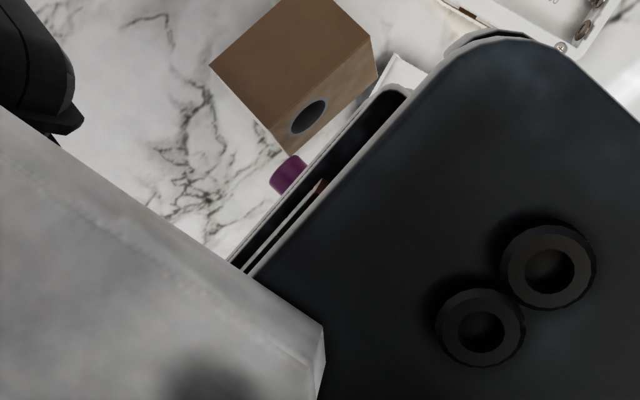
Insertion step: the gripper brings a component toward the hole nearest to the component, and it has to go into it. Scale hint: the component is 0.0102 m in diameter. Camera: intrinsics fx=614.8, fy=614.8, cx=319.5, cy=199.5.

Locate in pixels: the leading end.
(281, 168)

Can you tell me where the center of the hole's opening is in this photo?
(308, 117)

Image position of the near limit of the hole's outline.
(303, 110)

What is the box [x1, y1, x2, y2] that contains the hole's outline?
[291, 100, 325, 133]

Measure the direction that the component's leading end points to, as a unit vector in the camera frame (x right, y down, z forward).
[-0.72, -0.68, 0.13]

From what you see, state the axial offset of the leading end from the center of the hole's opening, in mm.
7.4

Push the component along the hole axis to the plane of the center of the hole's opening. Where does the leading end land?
(262, 147)

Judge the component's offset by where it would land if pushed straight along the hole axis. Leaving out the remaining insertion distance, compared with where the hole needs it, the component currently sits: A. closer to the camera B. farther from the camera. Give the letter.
A

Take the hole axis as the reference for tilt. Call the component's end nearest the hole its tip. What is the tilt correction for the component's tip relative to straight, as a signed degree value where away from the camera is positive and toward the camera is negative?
+9°

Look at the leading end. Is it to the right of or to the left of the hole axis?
Left

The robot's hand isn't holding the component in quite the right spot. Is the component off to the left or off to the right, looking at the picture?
It's off to the left.

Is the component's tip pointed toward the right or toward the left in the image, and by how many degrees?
Toward the left, 4°
